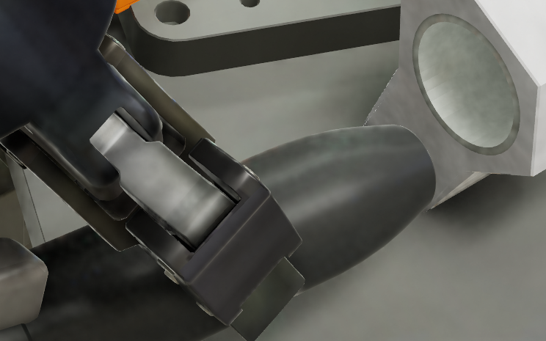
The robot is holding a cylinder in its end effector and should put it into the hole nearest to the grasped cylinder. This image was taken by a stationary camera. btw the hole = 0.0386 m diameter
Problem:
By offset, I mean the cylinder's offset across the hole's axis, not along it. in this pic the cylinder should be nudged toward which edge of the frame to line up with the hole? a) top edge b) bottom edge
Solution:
a
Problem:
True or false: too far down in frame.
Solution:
True
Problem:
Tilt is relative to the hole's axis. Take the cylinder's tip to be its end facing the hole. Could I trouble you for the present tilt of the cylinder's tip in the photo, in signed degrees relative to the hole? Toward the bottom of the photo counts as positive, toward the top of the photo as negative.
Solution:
+5°
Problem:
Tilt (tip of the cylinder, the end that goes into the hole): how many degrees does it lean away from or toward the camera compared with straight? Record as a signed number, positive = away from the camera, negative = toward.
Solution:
4°
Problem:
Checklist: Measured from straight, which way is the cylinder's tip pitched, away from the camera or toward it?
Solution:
The tip is pitched 4° away from the camera.
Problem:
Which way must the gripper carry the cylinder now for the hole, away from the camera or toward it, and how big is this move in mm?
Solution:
Toward the camera, 9.4 mm.
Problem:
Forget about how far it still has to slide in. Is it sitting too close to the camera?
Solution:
No
